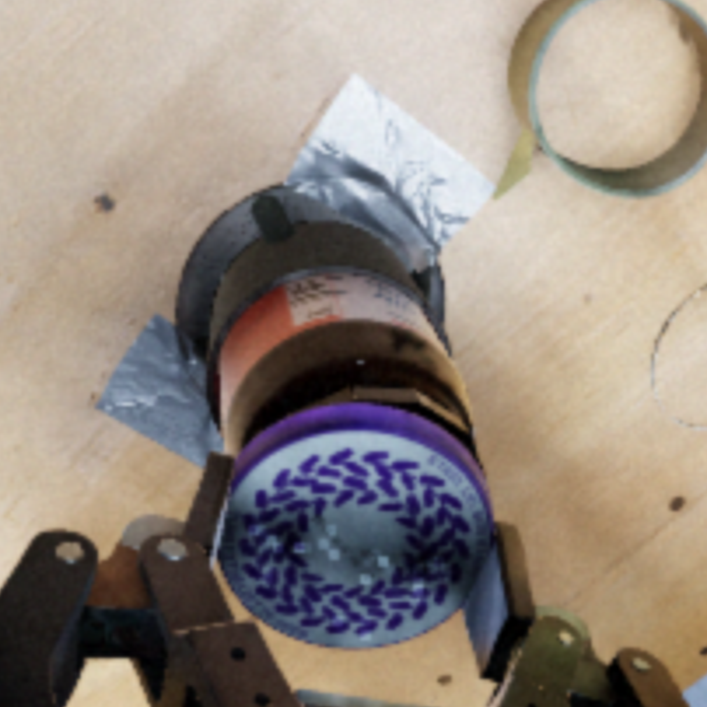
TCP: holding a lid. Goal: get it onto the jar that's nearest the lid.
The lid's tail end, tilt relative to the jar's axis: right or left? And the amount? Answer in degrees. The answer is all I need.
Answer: Left, 7.7°
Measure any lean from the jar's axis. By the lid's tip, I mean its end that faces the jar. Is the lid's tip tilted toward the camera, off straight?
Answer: No.
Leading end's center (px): [354, 526]
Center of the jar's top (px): [371, 505]
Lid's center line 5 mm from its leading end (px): [354, 539]
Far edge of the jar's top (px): [395, 591]
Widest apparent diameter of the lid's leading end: 277 px
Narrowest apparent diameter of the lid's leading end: 226 px
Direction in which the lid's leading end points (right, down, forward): [-0.05, -0.54, 0.84]
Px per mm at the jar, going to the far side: 3.2
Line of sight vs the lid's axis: 35.8°
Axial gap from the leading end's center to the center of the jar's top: 8.0 mm
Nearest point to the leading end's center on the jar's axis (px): [377, 524]
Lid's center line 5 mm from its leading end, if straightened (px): [357, 539]
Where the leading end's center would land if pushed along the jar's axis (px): [348, 508]
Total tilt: 8.1°
